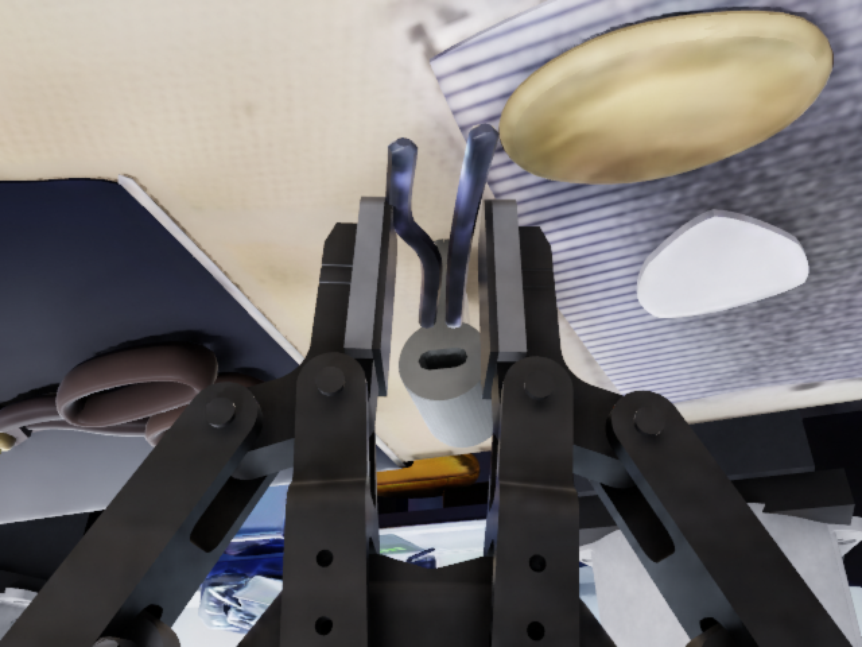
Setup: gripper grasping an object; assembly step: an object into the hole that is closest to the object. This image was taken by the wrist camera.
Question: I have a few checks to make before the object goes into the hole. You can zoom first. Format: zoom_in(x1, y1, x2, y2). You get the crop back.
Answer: zoom_in(340, 180, 540, 380)
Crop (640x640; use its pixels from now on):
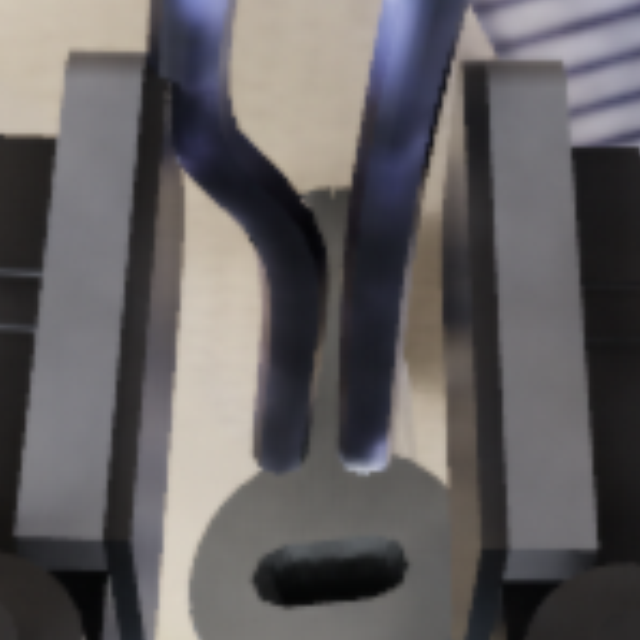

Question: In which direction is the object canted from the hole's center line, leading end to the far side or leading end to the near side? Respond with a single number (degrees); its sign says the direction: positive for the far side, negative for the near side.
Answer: 8

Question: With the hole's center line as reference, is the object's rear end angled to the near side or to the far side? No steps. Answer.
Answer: near side

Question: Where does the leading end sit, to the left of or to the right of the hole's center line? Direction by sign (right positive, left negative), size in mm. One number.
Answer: 2.9

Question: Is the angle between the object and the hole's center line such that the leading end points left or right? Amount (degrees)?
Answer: left, 13 deg

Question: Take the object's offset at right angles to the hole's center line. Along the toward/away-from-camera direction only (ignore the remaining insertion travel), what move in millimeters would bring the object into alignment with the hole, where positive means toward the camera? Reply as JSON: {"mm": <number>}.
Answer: {"mm": 2.4}

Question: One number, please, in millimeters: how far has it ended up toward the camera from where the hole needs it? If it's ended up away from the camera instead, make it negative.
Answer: -2.4 mm
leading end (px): (321, 461)
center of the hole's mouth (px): (330, 571)
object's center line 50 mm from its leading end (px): (362, 98)
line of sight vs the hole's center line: 31 deg
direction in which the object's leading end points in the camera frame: [-0.04, 0.48, 0.88]

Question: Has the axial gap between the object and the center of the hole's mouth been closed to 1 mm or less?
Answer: no
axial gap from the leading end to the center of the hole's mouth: 13.4 mm
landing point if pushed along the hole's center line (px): (351, 537)
